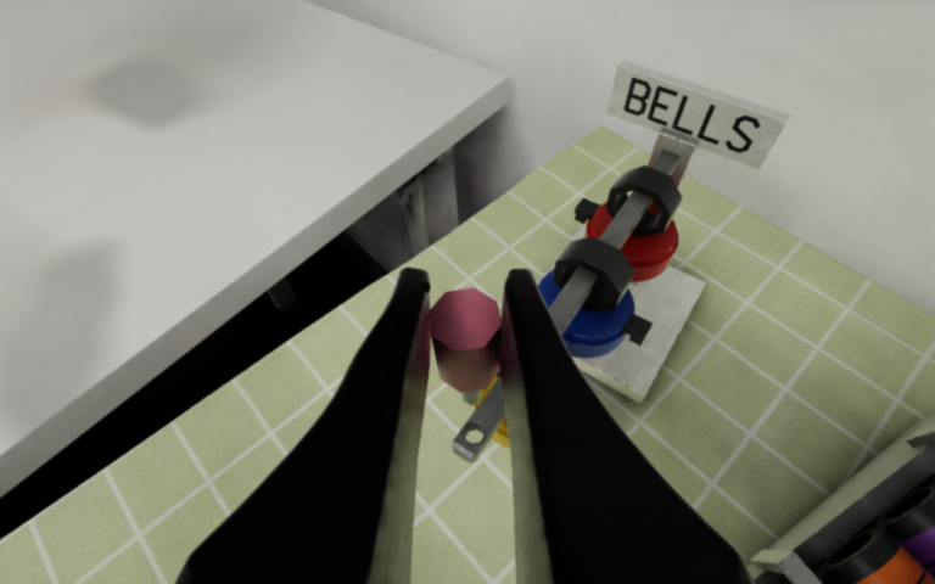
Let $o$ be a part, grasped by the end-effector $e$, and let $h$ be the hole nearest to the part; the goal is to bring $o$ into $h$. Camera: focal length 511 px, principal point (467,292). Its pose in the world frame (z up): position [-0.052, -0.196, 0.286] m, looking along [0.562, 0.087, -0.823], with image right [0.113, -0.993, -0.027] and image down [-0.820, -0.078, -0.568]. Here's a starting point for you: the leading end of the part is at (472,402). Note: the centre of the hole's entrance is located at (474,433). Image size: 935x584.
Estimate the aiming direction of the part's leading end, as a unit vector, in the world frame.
[0.02, -0.01, -1.00]
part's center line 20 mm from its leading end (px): (469,373)
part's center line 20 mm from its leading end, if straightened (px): (470,371)
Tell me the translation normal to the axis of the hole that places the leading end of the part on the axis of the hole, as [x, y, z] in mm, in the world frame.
[0.6, -0.2, 0.0]
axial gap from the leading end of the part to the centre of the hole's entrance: 27.9 mm
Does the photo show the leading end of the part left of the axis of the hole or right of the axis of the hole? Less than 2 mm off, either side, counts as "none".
none
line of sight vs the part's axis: 21°
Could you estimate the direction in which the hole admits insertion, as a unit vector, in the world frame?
[0.00, 0.00, -1.00]
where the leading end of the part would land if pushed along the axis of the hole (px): (473,434)
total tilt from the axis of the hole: 1°
